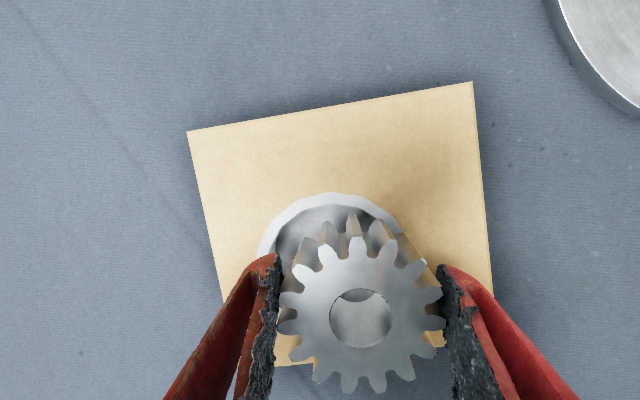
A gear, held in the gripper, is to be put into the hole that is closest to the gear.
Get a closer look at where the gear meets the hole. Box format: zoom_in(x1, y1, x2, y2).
zoom_in(220, 40, 580, 400)
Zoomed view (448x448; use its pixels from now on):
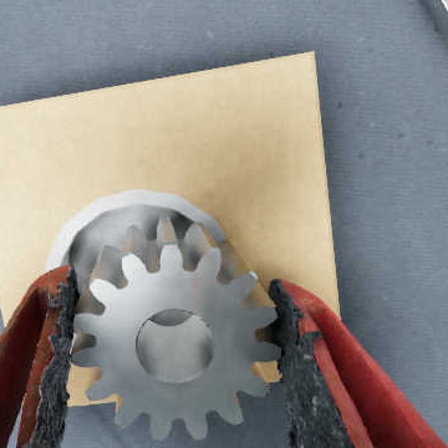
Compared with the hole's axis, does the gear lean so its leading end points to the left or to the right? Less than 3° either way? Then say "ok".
ok
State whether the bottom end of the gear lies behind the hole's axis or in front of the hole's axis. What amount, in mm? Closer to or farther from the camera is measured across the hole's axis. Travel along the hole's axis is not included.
behind, 2.4 mm
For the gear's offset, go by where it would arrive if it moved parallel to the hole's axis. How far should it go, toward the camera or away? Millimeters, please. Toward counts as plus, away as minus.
+2.4 mm
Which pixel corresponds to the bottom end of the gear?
[168, 298]
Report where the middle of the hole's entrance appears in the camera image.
[141, 287]
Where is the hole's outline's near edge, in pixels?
[135, 203]
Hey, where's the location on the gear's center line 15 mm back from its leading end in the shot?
[171, 323]
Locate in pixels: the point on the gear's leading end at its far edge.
[173, 375]
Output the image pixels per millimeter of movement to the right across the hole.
3.8
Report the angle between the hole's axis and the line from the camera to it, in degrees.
20°
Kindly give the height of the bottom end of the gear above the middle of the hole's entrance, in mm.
2.4 mm
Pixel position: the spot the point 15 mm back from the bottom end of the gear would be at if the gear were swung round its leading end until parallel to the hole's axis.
[172, 323]
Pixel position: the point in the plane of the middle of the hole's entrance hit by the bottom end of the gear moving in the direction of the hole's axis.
[167, 294]
